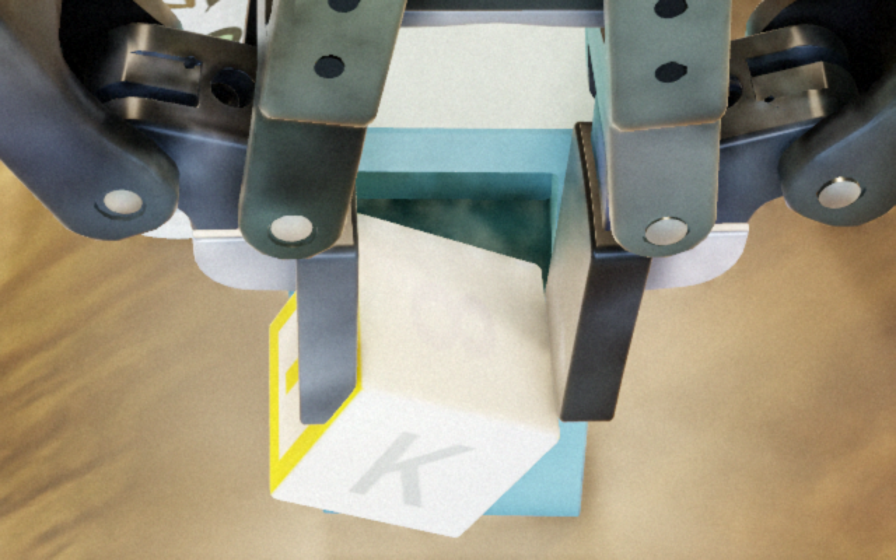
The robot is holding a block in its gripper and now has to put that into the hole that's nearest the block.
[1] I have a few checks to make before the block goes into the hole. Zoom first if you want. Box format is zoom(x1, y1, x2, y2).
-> zoom(220, 40, 740, 560)
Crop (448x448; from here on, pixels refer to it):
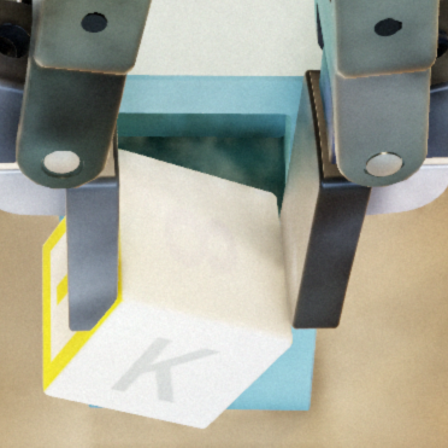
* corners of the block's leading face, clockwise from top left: [115, 144], [278, 191], [195, 284], [40, 244]

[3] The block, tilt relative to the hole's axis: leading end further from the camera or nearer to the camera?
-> further

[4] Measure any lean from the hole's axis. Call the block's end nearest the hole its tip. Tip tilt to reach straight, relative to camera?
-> 3° toward the camera.

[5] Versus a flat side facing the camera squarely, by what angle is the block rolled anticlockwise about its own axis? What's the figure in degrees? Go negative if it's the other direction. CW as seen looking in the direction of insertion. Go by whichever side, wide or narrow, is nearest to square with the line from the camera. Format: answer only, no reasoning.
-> -29

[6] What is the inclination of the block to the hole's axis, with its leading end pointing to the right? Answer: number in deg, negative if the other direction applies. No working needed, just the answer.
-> -5

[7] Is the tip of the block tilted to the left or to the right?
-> The tip is tilted to the left.
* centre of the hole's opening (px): [194, 169]
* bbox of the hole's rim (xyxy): [94, 112, 291, 221]
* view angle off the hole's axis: 54°
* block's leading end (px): [157, 218]
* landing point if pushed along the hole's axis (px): [158, 199]
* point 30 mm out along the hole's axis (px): [189, 331]

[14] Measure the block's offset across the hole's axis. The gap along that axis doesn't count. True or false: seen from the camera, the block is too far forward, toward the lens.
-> False

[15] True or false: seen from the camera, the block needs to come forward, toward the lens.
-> True

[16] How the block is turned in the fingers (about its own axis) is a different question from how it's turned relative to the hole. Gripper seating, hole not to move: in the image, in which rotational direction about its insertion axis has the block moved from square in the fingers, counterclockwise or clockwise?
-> Clockwise

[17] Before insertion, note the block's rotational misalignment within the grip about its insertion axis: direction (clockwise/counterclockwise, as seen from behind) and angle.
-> Clockwise, 25°
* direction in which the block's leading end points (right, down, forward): [-0.06, -0.79, 0.61]

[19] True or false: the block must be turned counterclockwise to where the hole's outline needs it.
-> True

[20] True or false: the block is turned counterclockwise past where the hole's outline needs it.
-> False
